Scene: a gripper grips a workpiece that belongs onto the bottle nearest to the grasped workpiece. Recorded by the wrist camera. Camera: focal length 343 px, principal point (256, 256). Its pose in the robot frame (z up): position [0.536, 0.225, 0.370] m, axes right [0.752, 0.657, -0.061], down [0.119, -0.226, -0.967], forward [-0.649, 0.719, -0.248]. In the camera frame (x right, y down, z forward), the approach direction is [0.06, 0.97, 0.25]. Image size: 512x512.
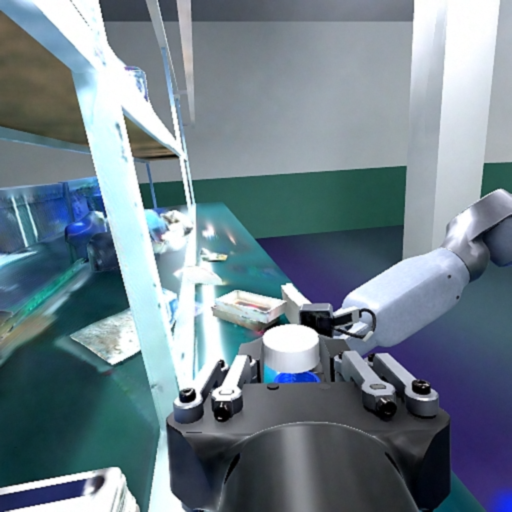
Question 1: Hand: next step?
Move the workpiece 3 mm right and 5 mm closer to the camera. Then guide it straight on.
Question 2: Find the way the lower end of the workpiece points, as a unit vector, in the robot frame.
[0.01, -0.01, -1.00]
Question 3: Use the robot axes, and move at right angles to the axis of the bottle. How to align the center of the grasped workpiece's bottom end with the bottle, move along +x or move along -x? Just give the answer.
+x
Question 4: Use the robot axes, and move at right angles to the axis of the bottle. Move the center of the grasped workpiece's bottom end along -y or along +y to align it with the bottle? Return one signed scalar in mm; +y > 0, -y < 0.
-3
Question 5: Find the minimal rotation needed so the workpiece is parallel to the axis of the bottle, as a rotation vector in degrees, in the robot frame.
[0, 1, 0]
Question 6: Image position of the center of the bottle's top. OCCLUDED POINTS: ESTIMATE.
(296, 382)
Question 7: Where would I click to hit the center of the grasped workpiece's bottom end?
(291, 357)
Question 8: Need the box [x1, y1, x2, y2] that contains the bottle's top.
[273, 368, 320, 397]
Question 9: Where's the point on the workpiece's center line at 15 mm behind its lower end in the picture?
(290, 336)
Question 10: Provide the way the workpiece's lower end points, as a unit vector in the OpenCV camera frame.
[0.06, 0.97, 0.23]
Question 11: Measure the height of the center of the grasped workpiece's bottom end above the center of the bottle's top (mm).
14 mm
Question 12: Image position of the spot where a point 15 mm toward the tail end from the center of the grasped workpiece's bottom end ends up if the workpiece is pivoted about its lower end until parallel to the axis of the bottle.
(290, 336)
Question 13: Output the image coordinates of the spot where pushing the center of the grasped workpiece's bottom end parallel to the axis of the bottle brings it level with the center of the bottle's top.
(292, 377)
